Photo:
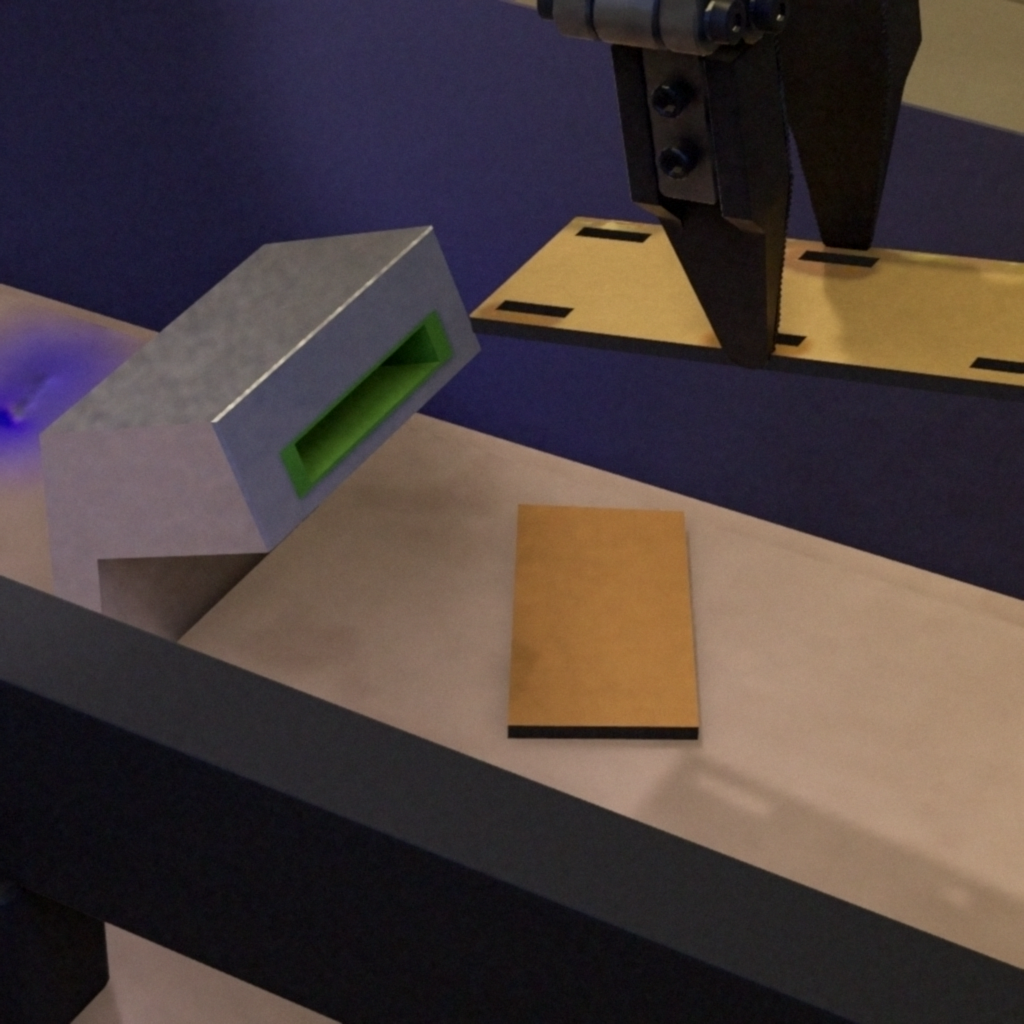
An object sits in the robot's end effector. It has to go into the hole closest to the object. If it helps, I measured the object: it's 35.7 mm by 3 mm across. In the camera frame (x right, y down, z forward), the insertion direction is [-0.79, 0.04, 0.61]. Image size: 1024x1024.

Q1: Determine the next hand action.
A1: Tilt the object's rear end 10° up in the image and 6° toward the camera, pivoting on its leading end. Shift the object 18.9 mm down in the image and 13.9 mm toward the camera. Then push it straight in.

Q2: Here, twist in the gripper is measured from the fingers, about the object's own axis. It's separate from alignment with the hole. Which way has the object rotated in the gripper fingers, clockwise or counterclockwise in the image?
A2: Clockwise
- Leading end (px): (525, 273)
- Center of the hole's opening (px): (369, 401)
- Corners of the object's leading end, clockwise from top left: (468, 316), (576, 216), (579, 232), (471, 332)
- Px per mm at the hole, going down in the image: 6.0

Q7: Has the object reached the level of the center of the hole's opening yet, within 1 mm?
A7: No
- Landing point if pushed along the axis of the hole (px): (411, 284)
